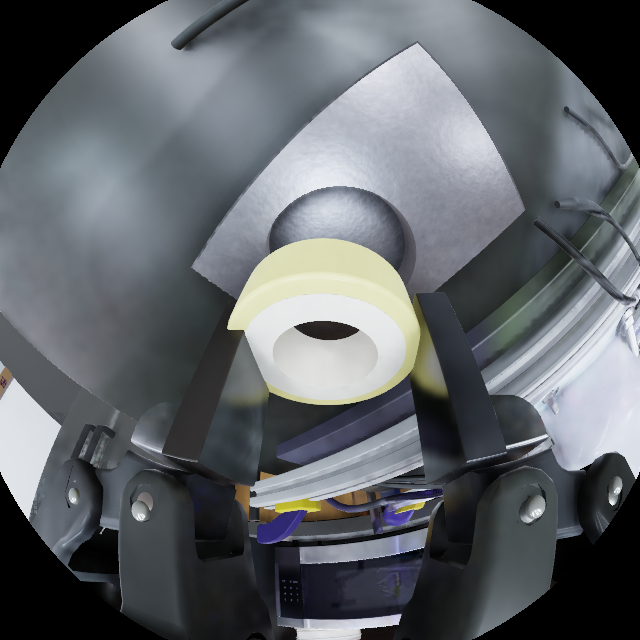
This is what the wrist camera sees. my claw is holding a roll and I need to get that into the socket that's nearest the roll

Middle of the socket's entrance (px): (344, 259)
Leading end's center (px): (327, 310)
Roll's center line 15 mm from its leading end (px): (328, 353)
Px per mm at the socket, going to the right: 3.5
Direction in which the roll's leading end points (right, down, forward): [0.01, -0.63, 0.77]
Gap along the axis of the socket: 12.8 mm
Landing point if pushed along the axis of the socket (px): (324, 286)
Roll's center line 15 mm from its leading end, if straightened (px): (333, 351)
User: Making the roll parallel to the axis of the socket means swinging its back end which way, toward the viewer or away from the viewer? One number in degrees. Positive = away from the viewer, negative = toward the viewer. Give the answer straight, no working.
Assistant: -1
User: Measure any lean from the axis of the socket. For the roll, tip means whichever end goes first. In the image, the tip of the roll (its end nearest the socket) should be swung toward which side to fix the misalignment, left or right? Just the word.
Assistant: left
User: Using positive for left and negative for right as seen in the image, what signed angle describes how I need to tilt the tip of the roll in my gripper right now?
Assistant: 4°
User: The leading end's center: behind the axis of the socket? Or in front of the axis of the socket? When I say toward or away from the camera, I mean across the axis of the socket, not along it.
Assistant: Behind
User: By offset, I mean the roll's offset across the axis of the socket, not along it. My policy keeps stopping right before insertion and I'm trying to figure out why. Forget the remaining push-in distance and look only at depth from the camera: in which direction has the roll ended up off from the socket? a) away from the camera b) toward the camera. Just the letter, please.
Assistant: a
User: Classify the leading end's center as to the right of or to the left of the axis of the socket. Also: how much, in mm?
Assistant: Left, 7.7 mm
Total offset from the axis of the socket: 10.5 mm
